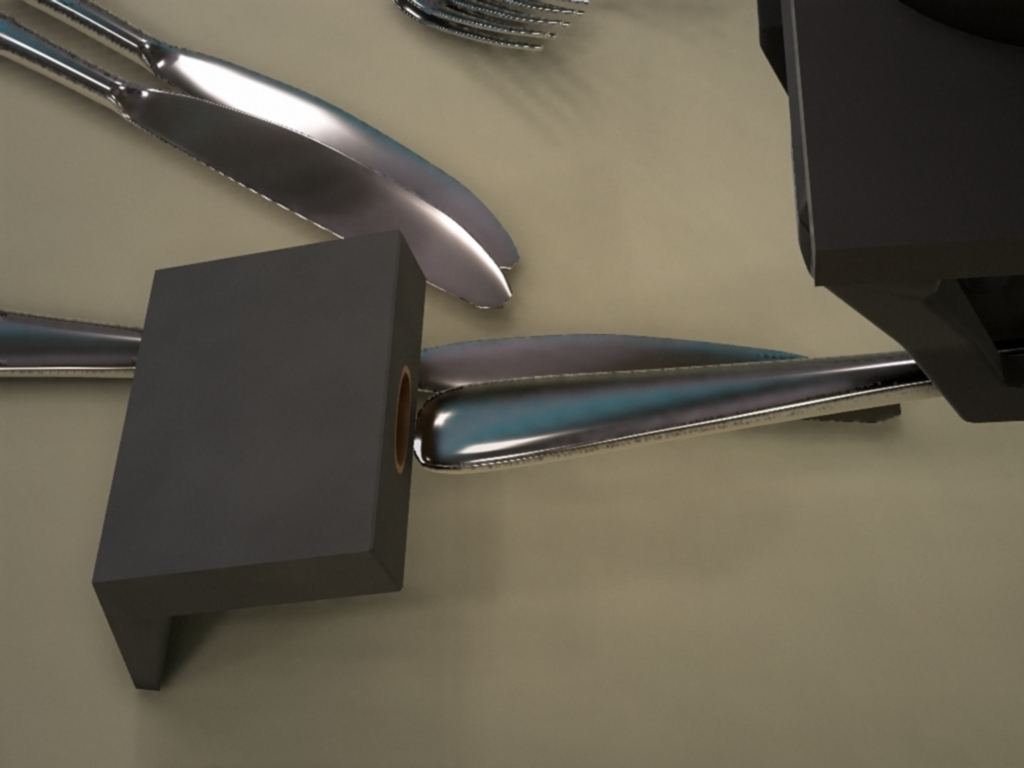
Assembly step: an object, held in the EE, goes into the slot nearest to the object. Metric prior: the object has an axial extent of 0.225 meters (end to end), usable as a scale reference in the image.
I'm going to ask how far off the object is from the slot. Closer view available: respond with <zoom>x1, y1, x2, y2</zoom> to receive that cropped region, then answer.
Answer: <zoom>330, 110, 800, 580</zoom>
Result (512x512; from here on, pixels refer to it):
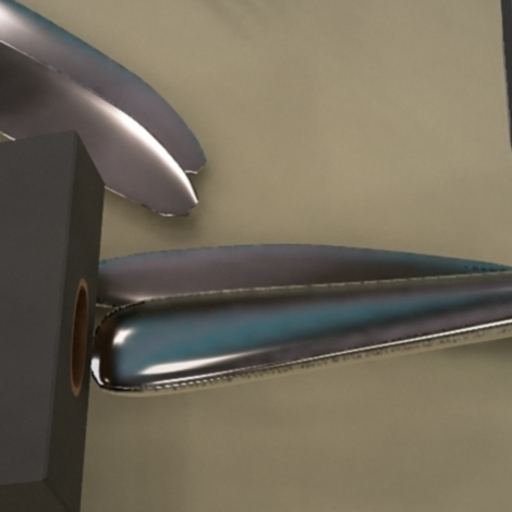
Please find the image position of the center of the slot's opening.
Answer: (79, 335)
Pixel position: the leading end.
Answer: (93, 352)
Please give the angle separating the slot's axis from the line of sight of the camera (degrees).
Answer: 72°
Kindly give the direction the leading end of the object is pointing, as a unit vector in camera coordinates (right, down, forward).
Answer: [-0.96, 0.12, 0.25]
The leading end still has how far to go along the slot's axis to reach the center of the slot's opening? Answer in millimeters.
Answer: 1 mm
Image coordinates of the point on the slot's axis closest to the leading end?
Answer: (85, 335)
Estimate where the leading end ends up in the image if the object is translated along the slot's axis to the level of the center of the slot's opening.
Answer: (88, 353)
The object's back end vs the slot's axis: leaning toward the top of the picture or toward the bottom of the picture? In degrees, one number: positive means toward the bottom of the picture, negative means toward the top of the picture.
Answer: 1
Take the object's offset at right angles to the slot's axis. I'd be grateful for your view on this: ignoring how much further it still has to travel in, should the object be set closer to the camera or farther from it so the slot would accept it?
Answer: closer
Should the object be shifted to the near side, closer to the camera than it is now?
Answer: Yes
